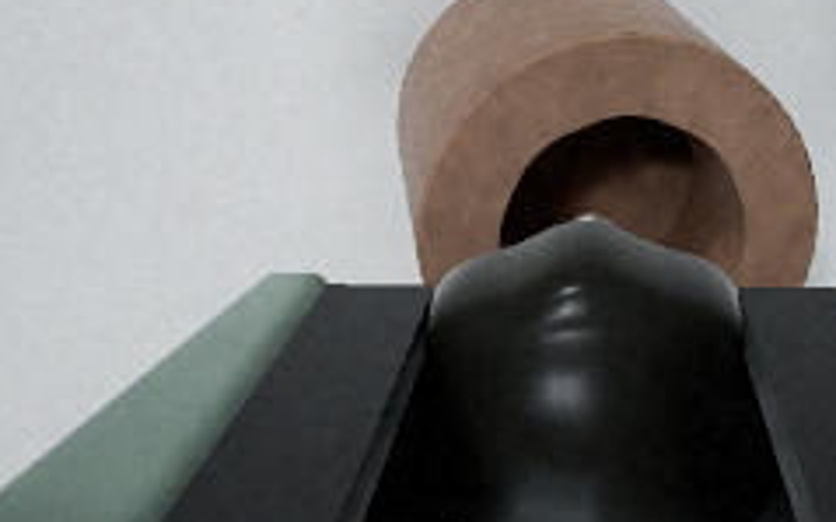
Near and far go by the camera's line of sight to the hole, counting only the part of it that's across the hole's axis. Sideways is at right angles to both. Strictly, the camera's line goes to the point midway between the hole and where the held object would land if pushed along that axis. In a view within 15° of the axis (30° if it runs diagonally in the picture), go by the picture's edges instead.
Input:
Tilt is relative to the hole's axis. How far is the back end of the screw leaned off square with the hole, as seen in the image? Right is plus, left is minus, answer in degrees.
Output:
-12°
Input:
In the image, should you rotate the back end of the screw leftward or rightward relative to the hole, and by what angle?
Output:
Rightward, 12°
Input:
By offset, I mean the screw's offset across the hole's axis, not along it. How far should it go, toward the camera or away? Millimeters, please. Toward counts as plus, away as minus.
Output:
-3.9 mm
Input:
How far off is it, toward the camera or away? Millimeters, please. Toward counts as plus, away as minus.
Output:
+3.9 mm
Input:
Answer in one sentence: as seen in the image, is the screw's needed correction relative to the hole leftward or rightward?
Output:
Its needed correction is rightward.
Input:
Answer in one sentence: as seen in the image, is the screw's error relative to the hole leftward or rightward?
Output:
Its error is leftward.
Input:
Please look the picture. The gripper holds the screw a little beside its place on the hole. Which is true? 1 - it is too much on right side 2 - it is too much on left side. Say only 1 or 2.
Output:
2
